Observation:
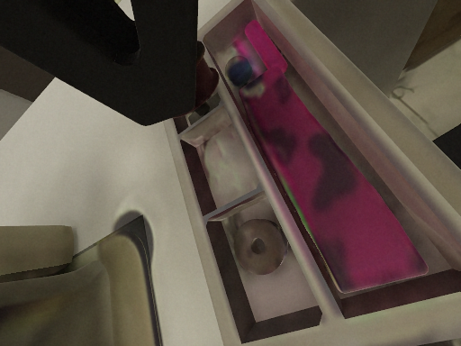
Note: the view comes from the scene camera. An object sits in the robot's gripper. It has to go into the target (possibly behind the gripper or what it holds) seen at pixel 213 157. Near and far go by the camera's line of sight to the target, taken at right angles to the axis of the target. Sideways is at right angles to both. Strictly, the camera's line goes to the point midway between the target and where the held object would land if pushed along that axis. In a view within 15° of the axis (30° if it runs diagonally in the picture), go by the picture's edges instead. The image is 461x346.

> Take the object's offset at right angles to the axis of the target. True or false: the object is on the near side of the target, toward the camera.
True
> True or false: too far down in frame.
False
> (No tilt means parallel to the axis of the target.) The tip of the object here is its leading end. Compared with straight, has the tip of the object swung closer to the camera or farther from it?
closer
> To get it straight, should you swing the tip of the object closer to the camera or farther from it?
farther
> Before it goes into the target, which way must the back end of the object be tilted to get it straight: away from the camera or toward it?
The back end must be tilted 10.8° toward the camera.
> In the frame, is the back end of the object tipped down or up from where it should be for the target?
up
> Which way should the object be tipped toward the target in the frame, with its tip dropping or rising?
rising
